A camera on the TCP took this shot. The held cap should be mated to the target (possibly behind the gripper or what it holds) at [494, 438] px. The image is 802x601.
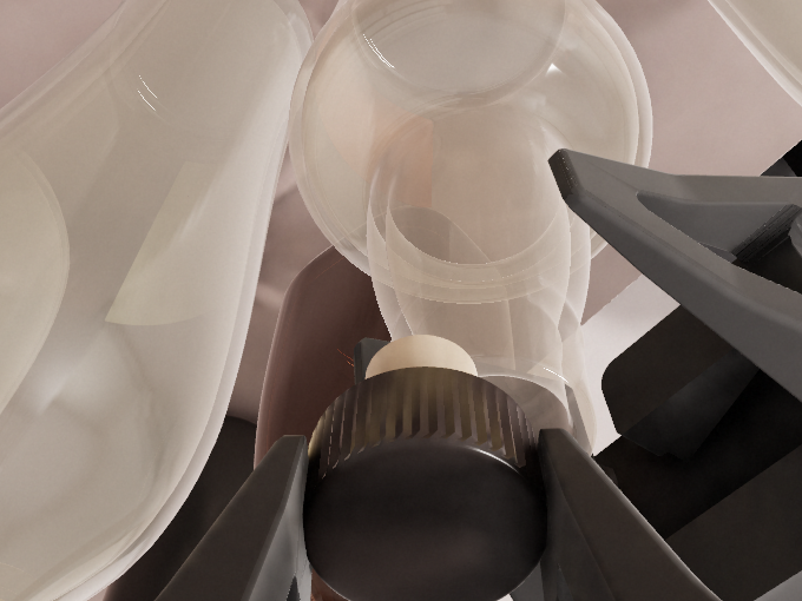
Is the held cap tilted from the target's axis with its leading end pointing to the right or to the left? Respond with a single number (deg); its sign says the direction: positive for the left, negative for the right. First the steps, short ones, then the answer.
Leading end at (421, 375)
20 mm back along its center line: (424, 486)
If it were straight, that would be at (419, 490)
The difference has a component of 4.7 px to the right
At about 8.48 px/mm, that's 4.7 / 8.48 = 0.6 mm
Its back end leans asin(0.6 / 20) = 2° that way, so its leading end points to the left
=> 2
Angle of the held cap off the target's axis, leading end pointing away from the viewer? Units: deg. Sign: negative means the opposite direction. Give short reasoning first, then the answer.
Leading end at (421, 375)
20 mm back along its center line: (424, 486)
If it were straight, that would be at (419, 490)
The difference has a component of 3.8 px toward the viewer
At about 6.09 px/mm, that's 3.8 / 6.09 = 0.6 mm
Its back end leans asin(0.6 / 20) = 2° that way, so its leading end points away from the viewer
=> 2
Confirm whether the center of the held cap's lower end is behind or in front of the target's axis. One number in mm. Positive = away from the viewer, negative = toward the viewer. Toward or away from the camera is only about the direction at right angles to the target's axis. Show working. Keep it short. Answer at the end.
Leading end at (421, 375), target at (494, 438)
Gap along the axis ≈ 1.0 mm
Pushed straight in, it lands at (421, 370)
Its miss has a component of 69.8 px toward the viewer
Scale that way ≈ 5.35 px/mm
Offset = 69.8 / 5.35 = 13.0 mm
=> -13.0
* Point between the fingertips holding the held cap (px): (423, 471)
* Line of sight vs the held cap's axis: 39°
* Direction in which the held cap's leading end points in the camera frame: [-0.01, -0.43, 0.90]
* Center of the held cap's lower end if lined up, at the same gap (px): (494, 443)
